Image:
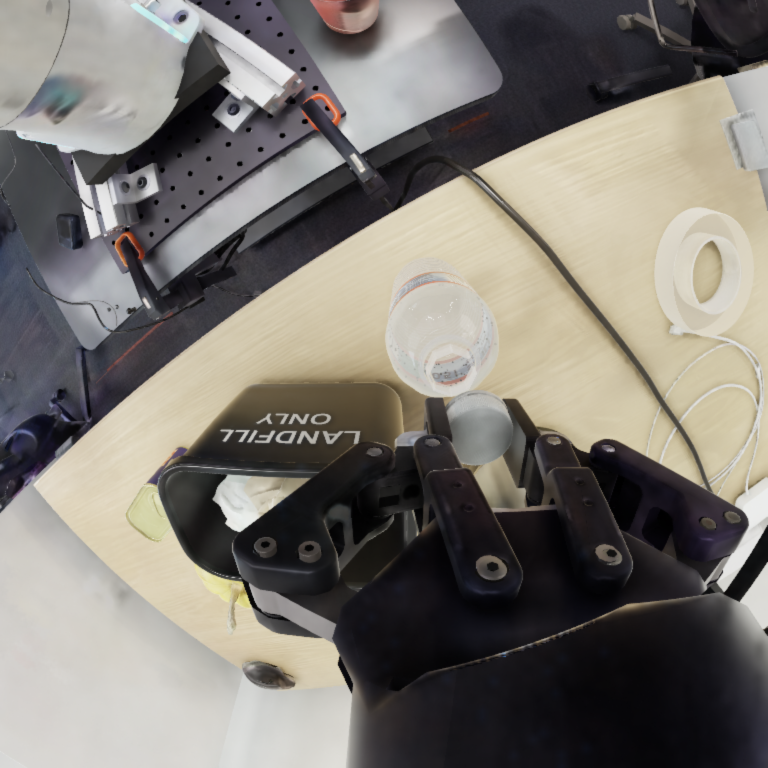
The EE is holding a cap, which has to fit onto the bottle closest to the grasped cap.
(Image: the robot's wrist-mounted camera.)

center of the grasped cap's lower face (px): [474, 421]

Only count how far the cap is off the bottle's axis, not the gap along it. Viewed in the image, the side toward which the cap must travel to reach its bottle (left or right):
Left

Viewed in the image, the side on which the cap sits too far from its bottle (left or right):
Right
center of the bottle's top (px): [452, 374]
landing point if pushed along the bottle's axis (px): [465, 391]

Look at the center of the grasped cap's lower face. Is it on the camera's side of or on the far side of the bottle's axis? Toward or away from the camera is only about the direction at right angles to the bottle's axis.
far side

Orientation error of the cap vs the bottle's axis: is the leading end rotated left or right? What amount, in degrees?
0°
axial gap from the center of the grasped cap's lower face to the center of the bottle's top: 28.1 mm
